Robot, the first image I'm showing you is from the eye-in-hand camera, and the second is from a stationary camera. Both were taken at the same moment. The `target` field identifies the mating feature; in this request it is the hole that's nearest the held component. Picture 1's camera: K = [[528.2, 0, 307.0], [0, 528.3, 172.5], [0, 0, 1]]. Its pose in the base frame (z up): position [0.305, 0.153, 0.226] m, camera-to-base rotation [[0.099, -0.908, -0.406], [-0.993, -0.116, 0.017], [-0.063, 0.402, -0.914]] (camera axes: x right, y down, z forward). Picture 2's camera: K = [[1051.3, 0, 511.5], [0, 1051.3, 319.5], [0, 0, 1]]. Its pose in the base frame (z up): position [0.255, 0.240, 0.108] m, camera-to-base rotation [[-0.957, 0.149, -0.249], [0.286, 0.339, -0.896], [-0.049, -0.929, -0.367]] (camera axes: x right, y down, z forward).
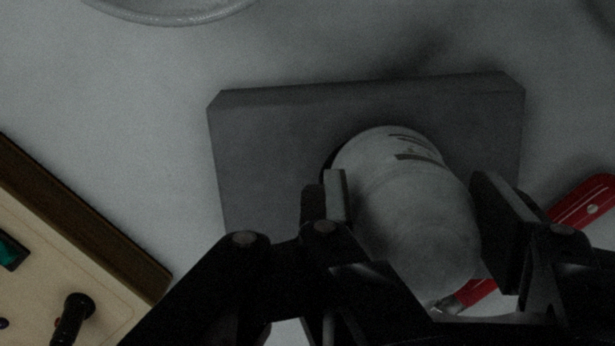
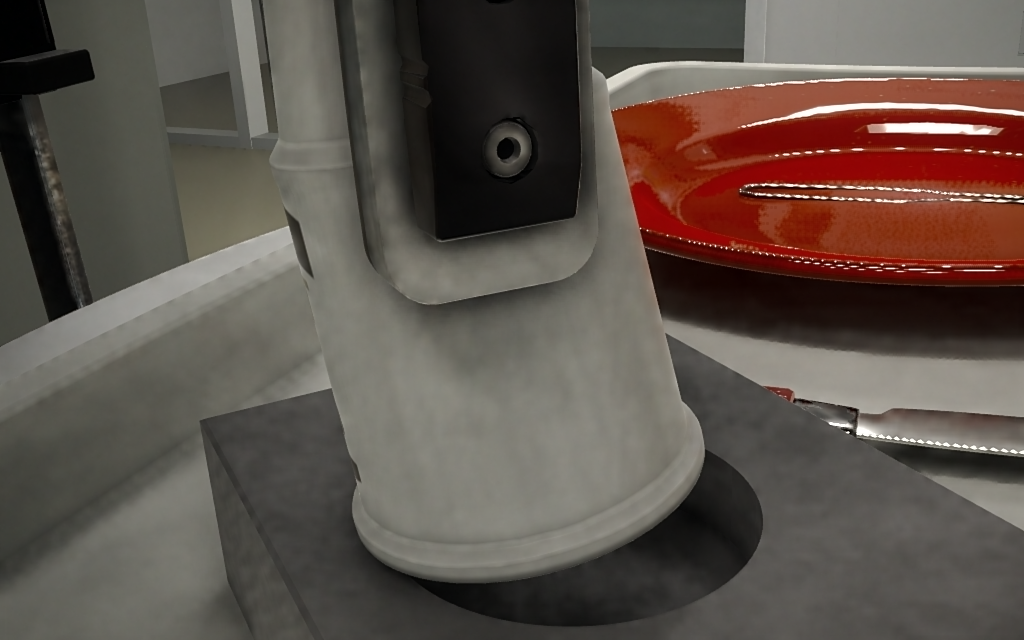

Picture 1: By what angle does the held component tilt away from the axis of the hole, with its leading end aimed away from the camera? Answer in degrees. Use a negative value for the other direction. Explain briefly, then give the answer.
Leading end at (387, 183)
50 mm back along its center line: (414, 229)
If it were straight, that would be at (399, 253)
The difference has a component of 20.5 px towards the camera
At about 2.89 px/mm, that's 20.5 / 2.89 = 7.1 mm
Its tail end leans asin(7.1 / 50) = 8° that way, so its leading end points away from the camera
Answer: 8
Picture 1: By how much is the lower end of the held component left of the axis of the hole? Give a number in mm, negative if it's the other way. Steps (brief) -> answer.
Leading end at (387, 183), hole at (378, 189)
Gap along the axis ≈ 4.4 mm
Pushed straight in, it lands at (386, 178)
Its miss has a component of 9.6 px right
Scale that way ≈ 2.55 px/mm
Offset = 9.6 / 2.55 = 3.8 mm
Answer: -3.8
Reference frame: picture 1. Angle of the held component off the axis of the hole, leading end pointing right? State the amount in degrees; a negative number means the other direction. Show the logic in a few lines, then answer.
Leading end at (387, 183)
50 mm back along its center line: (414, 229)
If it were straight, that would be at (399, 253)
The difference has a component of 17.8 px right
At about 3.4 px/mm, that's 17.8 / 3.4 = 5.2 mm
Its tail end leans asin(5.2 / 50) = 6° that way, so its leading end points left
Answer: -6
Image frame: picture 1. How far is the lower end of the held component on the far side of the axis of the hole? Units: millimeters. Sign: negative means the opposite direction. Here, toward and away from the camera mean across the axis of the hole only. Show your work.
Picture 1: leading end at (387, 183), hole at (378, 189)
Picture 2: leading end at (528, 476), hole at (572, 507)
Let g be the gap along the axis, d the offset away from picture 1's camera, and s the offset to the right in picture 1
s ≈ 3.8 mm
In picture 1 it looks -1.8 mm out along the axis: 0.43 g + 0.9 d - 0.02 s = -1.8
In picture 2 it looks 4.1 mm out along the axis: 0.85 g + 0.31 d + 0.43 s = 4.1
Solving: g = 4.4 mm, d = -4.0 mm
Answer: -4.0
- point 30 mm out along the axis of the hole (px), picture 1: (383, 226)
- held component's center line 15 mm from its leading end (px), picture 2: (502, 372)
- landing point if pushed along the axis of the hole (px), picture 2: (529, 505)
